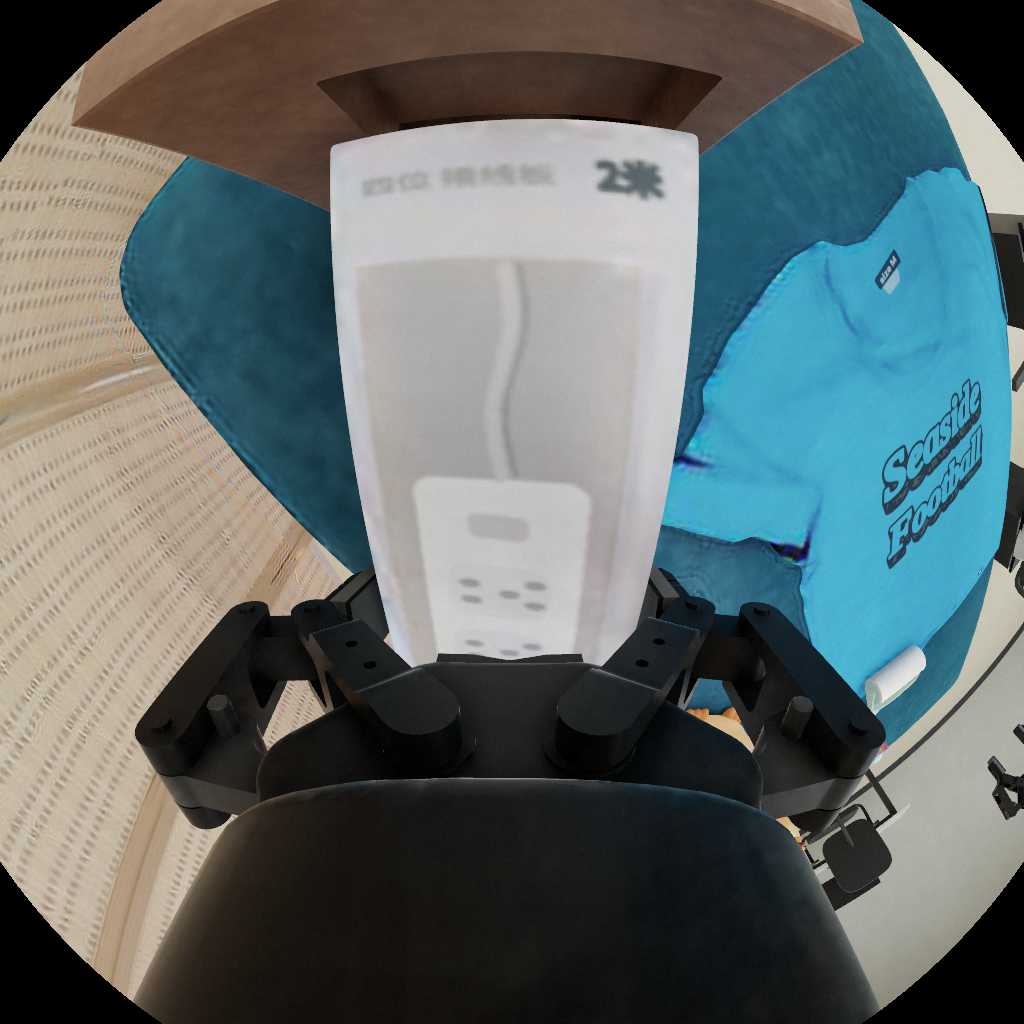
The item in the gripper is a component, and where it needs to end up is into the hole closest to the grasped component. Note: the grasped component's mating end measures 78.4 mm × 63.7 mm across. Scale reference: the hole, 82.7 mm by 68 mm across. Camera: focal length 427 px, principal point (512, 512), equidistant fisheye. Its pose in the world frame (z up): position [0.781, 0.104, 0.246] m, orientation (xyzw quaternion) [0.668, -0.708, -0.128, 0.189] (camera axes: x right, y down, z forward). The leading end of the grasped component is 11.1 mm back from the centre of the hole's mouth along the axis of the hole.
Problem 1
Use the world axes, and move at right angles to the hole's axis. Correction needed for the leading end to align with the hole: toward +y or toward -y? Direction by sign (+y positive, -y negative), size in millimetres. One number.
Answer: +0.5

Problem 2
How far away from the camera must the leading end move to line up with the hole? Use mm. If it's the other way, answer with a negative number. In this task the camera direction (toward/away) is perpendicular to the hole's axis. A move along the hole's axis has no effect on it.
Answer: -4.7

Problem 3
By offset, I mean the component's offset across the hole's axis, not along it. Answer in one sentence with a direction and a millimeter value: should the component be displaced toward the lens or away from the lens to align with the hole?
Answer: It should be displaced 4.7 mm toward the lens.

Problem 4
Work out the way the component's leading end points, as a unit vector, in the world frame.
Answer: [1.00, -0.04, 0.07]

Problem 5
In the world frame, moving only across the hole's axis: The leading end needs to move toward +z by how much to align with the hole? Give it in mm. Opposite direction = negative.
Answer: +4.7

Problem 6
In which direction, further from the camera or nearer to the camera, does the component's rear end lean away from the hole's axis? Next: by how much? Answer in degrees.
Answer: Further, 4°

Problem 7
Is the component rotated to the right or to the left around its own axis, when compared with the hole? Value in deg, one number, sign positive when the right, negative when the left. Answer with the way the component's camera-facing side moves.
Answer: -6

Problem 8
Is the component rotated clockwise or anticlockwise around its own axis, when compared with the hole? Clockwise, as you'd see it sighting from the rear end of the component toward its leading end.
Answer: Anticlockwise

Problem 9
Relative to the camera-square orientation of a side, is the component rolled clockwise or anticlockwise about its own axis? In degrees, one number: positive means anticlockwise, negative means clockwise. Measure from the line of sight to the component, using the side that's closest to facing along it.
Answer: +6

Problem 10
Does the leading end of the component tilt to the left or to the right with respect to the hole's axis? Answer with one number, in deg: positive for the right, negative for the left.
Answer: +1

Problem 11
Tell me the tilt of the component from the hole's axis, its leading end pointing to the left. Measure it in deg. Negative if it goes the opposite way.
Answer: -1

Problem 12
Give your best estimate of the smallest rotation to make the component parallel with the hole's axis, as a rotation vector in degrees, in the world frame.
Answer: [0, 4, 1]
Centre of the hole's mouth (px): (520, 117)
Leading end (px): (520, 158)
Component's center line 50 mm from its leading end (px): (518, 329)
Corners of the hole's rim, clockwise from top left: (314, 82), (724, 77), (642, 166), (398, 168)
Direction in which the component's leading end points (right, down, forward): [0.01, -0.87, -0.50]
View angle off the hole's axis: 63°
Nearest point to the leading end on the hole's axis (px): (520, 152)
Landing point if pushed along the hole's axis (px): (519, 124)
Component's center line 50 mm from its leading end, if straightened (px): (523, 329)
